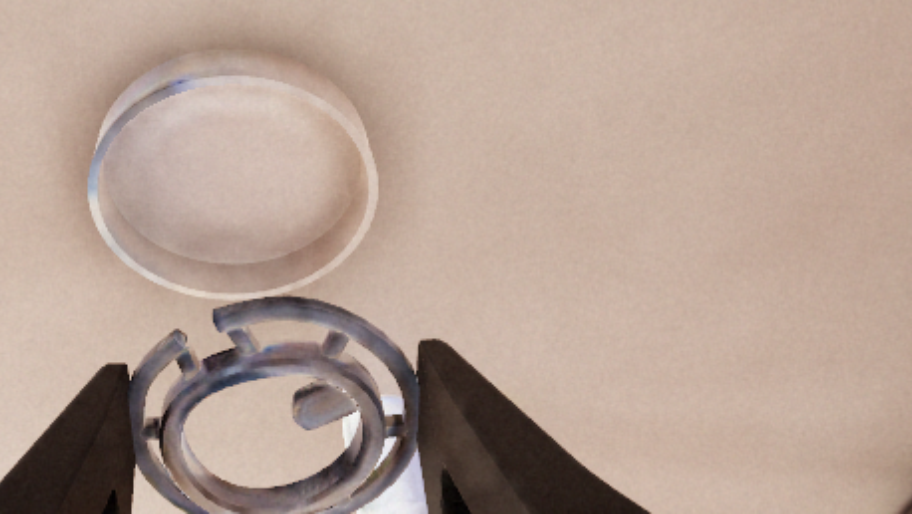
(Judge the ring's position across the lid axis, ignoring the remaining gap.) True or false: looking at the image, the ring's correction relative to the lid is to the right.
False
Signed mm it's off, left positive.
-4.1 mm
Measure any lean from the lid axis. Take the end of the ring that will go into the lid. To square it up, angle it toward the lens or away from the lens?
Toward the lens
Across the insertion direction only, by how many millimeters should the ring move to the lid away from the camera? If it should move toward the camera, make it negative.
-5.2 mm
